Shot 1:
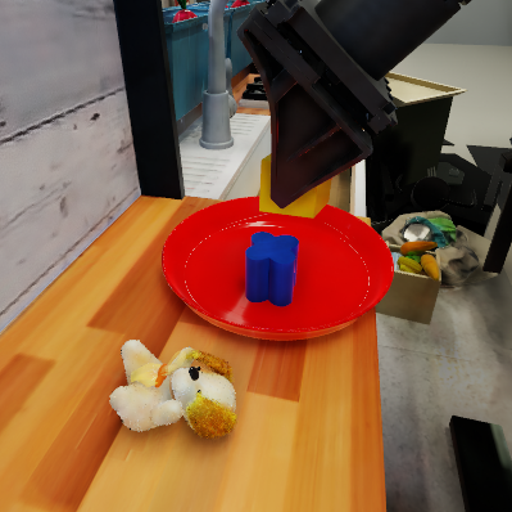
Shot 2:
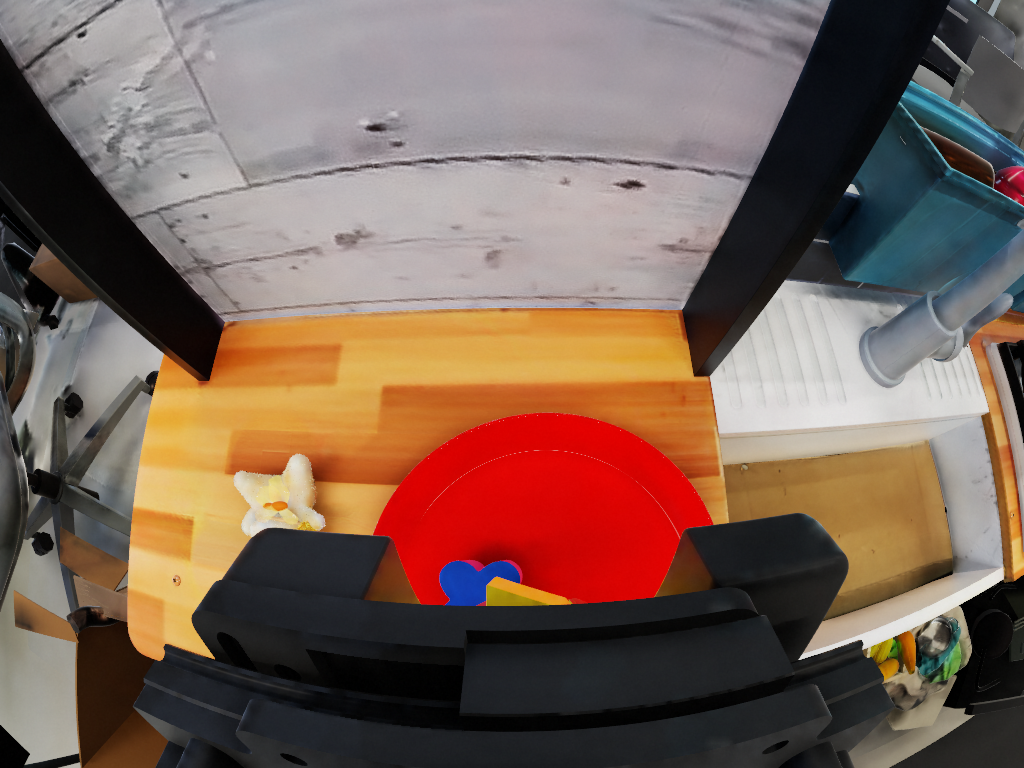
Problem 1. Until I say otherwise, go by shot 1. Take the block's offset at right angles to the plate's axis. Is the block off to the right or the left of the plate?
It's off to the right.
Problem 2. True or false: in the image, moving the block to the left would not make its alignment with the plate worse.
True
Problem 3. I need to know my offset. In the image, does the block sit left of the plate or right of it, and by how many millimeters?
Right of it, 12 mm
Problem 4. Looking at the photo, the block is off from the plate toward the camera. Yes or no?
Yes
